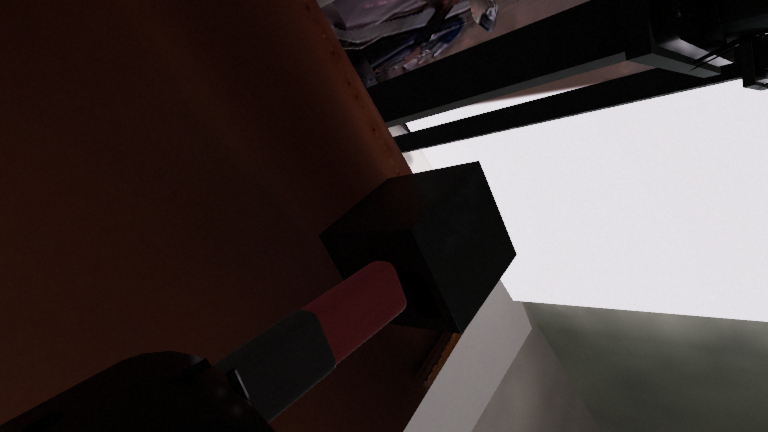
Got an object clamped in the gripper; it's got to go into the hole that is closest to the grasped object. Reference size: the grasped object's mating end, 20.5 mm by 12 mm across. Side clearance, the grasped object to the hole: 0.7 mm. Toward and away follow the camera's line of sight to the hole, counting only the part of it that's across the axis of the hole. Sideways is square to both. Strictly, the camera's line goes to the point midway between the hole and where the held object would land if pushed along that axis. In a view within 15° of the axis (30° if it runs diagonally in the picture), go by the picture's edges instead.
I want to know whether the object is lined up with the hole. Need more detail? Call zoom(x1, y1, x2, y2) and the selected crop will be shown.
zoom(220, 132, 520, 432)
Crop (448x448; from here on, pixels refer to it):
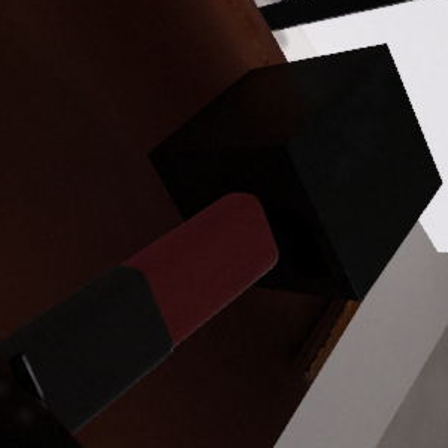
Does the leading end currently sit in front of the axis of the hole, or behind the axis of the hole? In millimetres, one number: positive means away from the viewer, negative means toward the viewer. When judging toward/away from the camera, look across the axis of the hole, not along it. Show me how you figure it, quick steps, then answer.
Leading end at (259, 223), hole at (298, 244)
Gap along the axis ≈ 5.2 mm
Pushed straight in, it lands at (271, 210)
Its miss has a component of 7.1 px toward the viewer
Scale that way ≈ 2.27 px/mm
Offset = 7.1 / 2.27 = 3.1 mm
Answer: -3.1
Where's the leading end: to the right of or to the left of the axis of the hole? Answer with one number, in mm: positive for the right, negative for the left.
-10.8
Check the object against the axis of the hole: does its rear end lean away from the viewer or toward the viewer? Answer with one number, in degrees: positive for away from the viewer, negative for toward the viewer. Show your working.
If it were straight, the object would be seen about 57° from end-on
It's seen about 55° from end-on
Its rear end leans 57 - 55 = 2° toward the viewer, so its leading end points away from the viewer
Answer: -2
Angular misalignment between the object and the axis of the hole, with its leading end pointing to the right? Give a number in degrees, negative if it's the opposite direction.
+8
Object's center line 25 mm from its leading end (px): (184, 280)
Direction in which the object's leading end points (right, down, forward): [0.67, -0.41, 0.62]
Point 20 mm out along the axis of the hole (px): (252, 300)
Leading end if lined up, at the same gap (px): (287, 258)
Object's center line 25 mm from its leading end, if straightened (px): (194, 293)
